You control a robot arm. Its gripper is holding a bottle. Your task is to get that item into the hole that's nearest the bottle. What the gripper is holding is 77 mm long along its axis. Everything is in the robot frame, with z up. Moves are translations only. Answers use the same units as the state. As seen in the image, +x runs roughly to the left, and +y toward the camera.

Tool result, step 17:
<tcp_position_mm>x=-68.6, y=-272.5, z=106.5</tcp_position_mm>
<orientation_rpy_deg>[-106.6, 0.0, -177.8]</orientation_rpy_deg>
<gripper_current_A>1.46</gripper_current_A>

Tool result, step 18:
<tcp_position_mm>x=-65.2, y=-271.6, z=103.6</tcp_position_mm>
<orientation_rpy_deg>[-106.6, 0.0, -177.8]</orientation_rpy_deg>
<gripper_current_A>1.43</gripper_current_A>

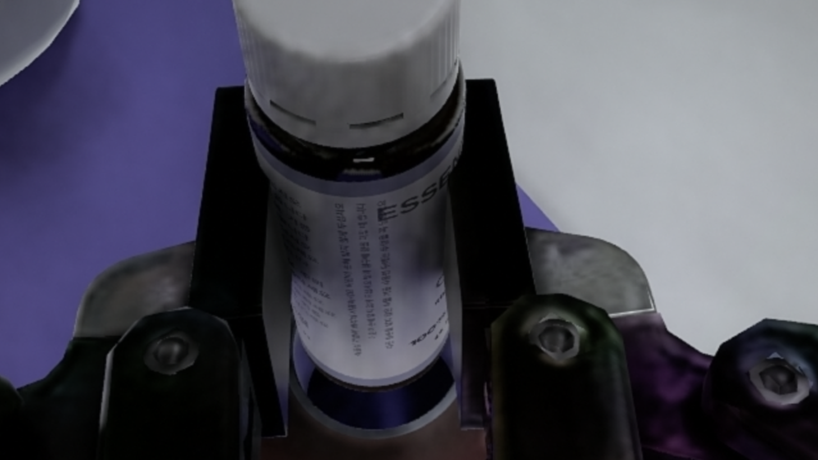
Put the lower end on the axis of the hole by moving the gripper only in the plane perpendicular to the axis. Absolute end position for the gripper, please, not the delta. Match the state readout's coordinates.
x=-65.8, y=-268.7, z=103.6

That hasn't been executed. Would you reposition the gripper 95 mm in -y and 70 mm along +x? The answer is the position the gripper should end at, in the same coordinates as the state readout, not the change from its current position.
x=4.8, y=-366.6, z=103.6
